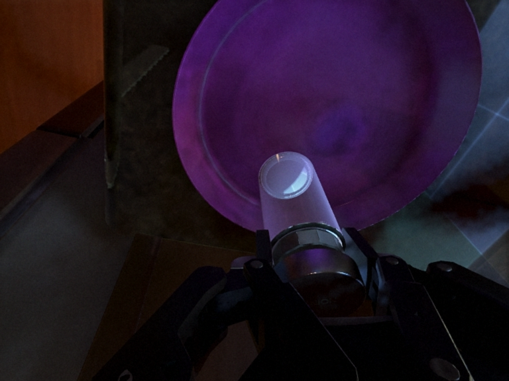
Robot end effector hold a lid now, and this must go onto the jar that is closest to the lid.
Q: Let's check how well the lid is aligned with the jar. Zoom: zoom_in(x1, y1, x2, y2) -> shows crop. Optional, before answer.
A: zoom_in(240, 200, 370, 330)
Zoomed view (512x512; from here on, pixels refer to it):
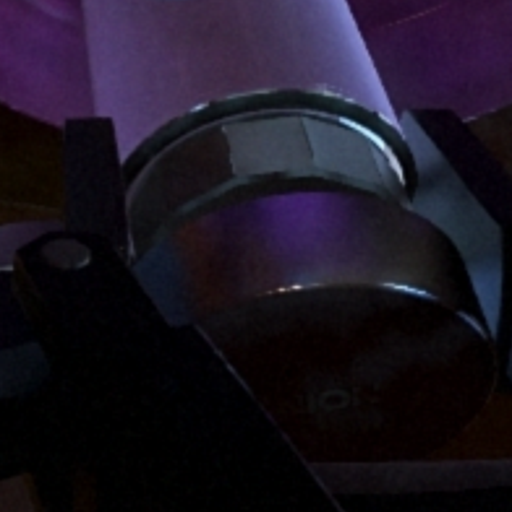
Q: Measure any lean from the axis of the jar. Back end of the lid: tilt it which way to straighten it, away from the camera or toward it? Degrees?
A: Toward the camera, 2°
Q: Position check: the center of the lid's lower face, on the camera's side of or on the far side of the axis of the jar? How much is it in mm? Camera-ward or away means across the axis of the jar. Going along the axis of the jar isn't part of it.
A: camera's side, 2 mm
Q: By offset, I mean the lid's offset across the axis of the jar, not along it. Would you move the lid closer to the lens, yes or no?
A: No
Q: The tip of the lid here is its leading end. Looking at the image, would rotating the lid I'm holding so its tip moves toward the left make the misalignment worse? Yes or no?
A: No
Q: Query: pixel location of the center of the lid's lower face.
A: [288, 307]
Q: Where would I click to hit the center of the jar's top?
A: [278, 268]
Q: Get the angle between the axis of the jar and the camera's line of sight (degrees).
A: 52°
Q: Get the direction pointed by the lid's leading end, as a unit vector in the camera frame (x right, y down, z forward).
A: [-0.03, -0.61, 0.79]
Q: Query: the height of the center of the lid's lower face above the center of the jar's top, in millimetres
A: 8 mm
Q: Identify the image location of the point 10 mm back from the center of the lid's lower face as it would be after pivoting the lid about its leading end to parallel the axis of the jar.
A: [307, 378]
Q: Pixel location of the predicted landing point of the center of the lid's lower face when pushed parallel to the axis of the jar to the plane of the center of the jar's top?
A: [275, 257]
